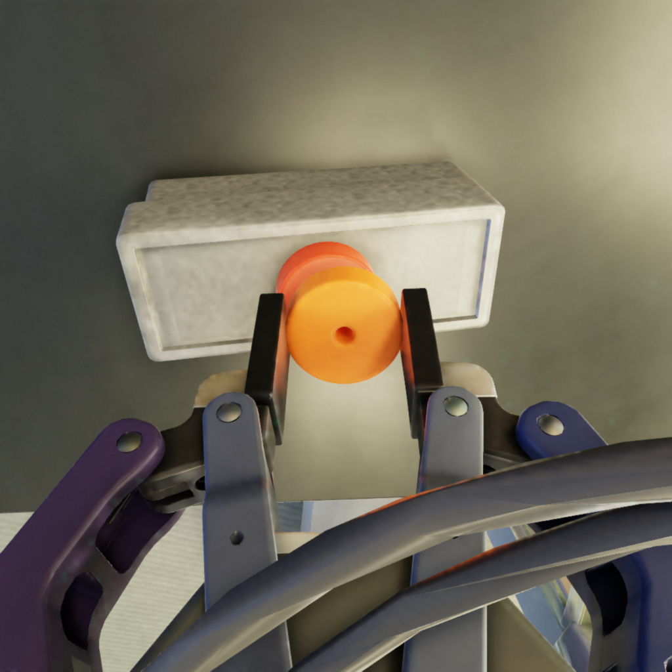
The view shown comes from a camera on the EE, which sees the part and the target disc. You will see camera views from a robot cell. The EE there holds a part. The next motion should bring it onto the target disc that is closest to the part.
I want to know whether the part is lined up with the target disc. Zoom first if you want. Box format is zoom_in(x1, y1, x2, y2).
zoom_in(240, 200, 430, 390)
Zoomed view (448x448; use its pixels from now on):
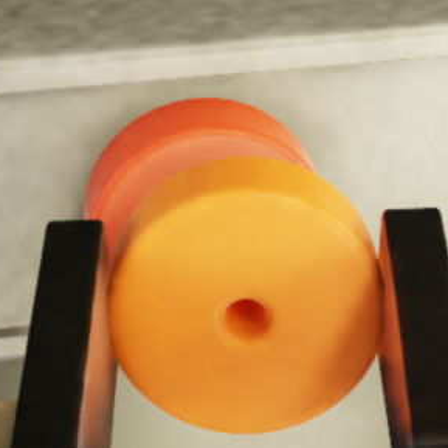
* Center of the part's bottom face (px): (244, 277)
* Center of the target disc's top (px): (211, 243)
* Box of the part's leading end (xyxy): [113, 153, 377, 389]
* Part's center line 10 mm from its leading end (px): (245, 315)
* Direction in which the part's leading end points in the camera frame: [0.00, -0.49, 0.87]
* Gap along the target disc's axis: 13 mm
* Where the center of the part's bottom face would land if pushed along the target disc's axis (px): (229, 231)
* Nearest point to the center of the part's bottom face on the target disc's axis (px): (225, 290)
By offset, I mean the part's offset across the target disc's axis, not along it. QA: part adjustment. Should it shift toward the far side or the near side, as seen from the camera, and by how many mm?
Far side, 1 mm
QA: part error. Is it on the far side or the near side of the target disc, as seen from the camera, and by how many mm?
Near side, 1 mm
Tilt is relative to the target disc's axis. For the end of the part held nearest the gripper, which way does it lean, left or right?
left
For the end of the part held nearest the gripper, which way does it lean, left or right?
left
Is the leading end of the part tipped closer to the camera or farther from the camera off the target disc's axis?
Farther
